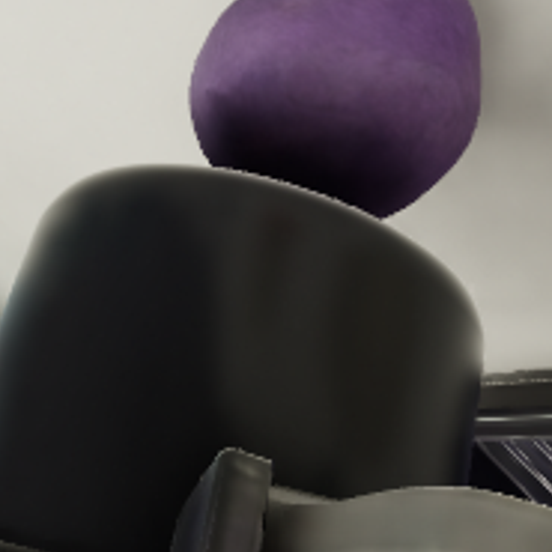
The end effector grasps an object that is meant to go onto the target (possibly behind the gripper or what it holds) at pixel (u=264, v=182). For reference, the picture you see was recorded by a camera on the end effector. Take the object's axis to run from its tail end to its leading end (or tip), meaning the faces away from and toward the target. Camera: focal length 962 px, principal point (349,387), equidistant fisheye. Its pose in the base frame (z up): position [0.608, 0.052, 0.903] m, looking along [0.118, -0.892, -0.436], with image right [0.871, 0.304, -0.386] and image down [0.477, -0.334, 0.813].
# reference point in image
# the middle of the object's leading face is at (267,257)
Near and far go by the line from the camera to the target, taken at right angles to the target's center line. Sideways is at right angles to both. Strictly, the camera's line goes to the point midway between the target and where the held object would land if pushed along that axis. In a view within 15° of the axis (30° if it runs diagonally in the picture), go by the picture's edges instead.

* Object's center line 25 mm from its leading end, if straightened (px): (219,342)
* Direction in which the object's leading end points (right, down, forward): [0.24, -0.94, 0.23]
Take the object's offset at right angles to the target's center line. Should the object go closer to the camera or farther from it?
Closer
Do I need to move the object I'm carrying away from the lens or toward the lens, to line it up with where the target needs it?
I need to move it toward the lens.
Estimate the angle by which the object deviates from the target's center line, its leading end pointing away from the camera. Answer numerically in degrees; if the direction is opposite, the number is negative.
-10
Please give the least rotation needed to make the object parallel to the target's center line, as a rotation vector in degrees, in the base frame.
[-11, -12, 0]
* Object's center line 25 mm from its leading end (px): (238,357)
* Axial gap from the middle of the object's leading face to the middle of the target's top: 14.1 mm
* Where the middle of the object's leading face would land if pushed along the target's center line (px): (292,214)
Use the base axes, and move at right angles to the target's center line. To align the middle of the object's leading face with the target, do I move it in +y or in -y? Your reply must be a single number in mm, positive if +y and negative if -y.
6.1
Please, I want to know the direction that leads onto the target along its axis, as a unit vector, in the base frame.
[0.00, 0.00, -1.00]
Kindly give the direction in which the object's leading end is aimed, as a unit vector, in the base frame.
[-0.21, 0.18, -0.96]
